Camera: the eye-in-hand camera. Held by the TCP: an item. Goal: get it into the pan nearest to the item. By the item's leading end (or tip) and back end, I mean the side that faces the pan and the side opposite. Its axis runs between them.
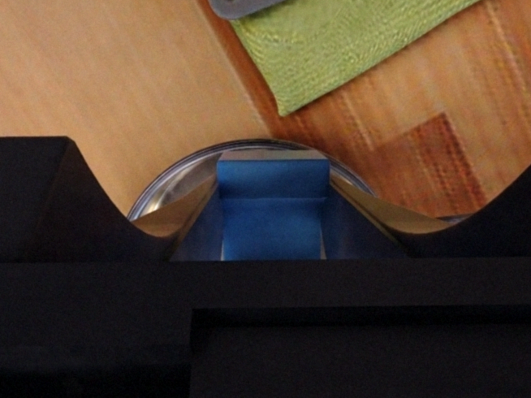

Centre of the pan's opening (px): [258, 282]
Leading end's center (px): [271, 242]
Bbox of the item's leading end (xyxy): [223, 149, 317, 331]
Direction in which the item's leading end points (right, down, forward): [0.00, -0.12, 0.99]
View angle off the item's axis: 15 degrees
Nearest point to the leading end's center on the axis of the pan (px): [258, 289]
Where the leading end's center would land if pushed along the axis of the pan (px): [270, 236]
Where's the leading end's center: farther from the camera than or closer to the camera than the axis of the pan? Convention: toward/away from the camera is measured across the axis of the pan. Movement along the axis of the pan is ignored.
Closer
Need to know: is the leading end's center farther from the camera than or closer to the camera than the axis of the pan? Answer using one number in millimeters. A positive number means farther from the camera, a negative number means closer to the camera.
-16.2
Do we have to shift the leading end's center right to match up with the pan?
No
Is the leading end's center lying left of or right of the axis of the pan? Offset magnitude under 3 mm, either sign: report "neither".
Right
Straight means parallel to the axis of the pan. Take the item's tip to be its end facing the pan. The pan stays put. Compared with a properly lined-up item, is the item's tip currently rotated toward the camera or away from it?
The tip is rotated 6° away from the camera.
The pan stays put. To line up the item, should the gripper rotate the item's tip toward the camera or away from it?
Rotate the tip 6° toward the camera.
